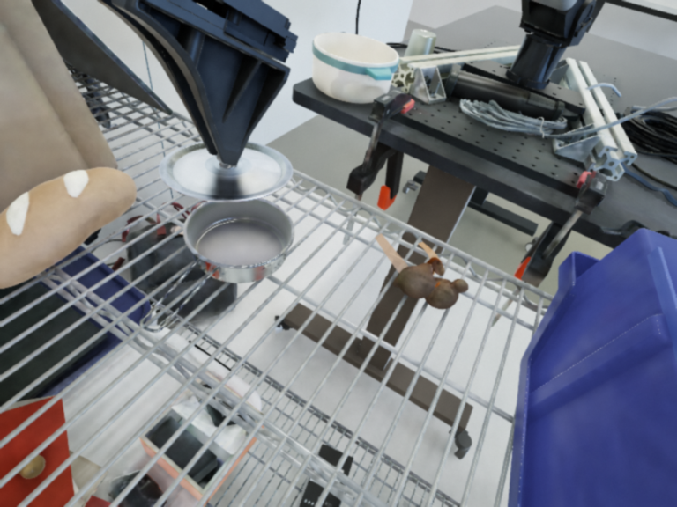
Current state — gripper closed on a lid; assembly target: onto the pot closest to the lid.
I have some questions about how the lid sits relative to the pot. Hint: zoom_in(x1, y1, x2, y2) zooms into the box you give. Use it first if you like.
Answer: zoom_in(70, 120, 330, 380)
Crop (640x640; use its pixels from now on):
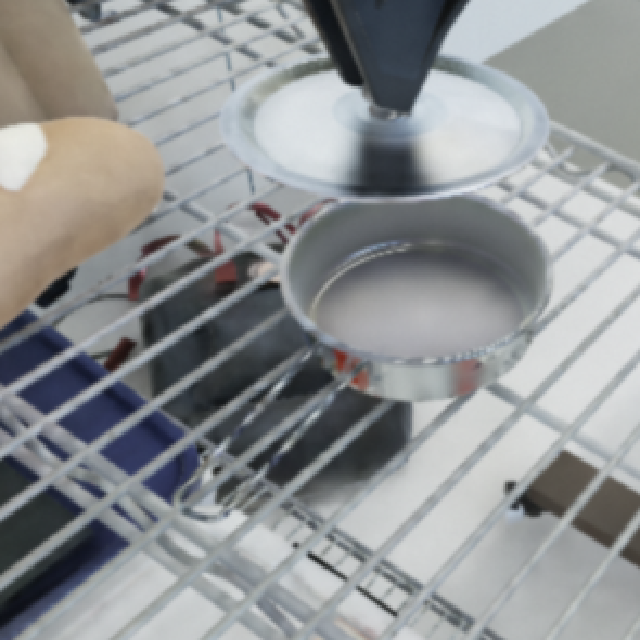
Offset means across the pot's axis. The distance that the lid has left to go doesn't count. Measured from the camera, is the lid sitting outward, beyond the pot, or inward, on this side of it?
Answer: Inward
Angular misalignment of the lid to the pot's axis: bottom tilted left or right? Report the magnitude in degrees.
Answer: Right, 1°
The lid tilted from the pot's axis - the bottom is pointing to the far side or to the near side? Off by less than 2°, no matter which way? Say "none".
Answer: Near side
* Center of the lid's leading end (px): (391,124)
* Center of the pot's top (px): (421,264)
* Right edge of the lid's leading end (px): (526,125)
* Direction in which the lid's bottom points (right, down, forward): [-0.13, 0.76, 0.64]
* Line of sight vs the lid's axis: 62°
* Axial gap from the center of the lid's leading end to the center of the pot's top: 63 mm
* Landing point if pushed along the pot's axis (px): (399,270)
